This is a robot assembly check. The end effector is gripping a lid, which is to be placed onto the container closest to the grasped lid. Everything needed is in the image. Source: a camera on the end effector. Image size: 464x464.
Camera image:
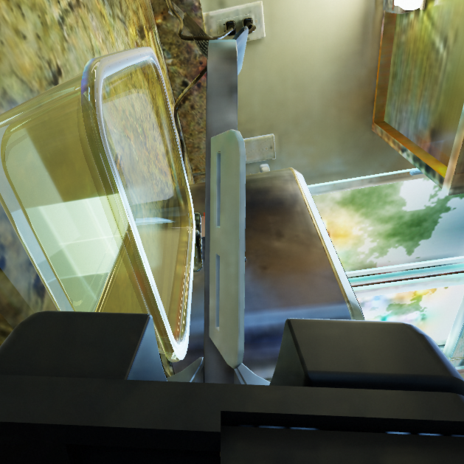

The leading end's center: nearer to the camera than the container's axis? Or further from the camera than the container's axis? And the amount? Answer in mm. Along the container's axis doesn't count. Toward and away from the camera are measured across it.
Unclear from this view: somewhere between 1 mm nearer and 12 mm further. A closer look or another angle would help.

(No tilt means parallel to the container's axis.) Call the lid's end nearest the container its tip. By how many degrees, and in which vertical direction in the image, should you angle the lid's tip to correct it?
10° down

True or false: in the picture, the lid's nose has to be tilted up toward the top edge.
False

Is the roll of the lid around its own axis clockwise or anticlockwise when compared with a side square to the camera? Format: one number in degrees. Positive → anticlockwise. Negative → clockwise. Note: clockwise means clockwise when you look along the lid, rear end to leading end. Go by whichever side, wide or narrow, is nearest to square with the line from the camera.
+6

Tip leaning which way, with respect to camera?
Toward the camera.

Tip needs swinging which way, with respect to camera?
Away from the camera.
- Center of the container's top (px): (168, 181)
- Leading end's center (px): (211, 213)
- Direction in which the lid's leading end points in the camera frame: [-1.00, -0.01, 0.05]
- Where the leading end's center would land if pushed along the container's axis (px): (175, 219)
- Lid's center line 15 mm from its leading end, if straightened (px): (234, 210)
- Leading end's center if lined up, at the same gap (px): (204, 175)
